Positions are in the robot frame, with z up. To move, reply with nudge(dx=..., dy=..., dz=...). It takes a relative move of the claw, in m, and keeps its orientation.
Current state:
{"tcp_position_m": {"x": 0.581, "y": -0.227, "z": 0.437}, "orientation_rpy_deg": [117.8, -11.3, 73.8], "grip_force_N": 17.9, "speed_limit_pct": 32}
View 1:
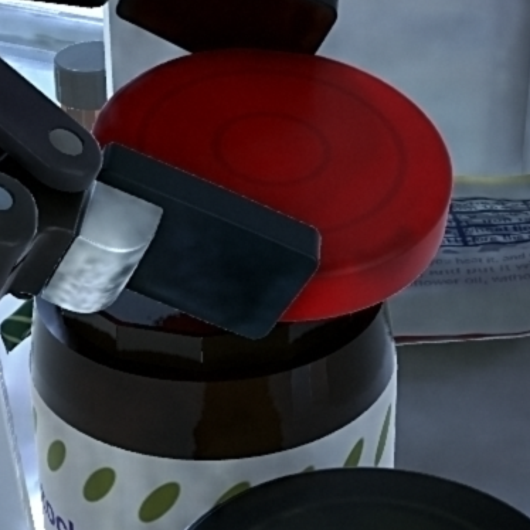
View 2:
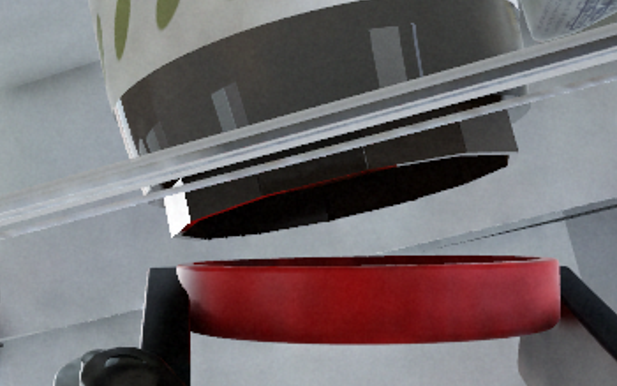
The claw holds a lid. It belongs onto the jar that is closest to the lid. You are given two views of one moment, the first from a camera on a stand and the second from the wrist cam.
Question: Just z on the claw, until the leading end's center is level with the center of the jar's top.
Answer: nudge(dx=0.000, dy=0.000, dz=-0.009)
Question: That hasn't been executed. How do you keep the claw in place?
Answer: nudge(dx=0.000, dy=0.000, dz=0.000)
